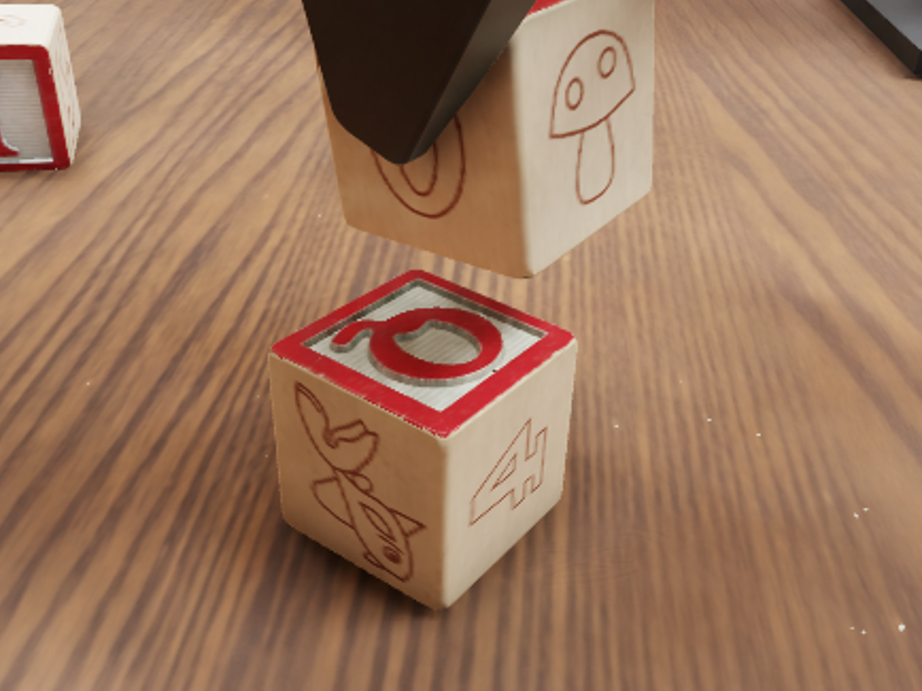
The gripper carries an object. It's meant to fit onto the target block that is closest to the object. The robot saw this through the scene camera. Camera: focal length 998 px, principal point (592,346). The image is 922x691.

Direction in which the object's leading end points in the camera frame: [0.02, 0.83, 0.55]
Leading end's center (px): (502,208)
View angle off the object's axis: 65°
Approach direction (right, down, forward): [-0.10, 0.84, 0.54]
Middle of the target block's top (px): (428,340)
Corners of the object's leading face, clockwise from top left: (339,226), (482,148), (656,190), (527,285)
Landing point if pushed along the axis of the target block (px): (496,310)
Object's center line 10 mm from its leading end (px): (496,136)
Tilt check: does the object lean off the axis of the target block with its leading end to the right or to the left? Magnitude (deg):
7° right
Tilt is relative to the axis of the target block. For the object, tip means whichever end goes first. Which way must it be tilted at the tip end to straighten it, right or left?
left
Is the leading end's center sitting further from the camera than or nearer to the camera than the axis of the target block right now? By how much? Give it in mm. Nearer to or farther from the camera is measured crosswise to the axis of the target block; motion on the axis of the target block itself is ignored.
8 mm further
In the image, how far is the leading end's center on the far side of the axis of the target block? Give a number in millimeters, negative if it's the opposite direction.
8
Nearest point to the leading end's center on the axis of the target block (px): (429,233)
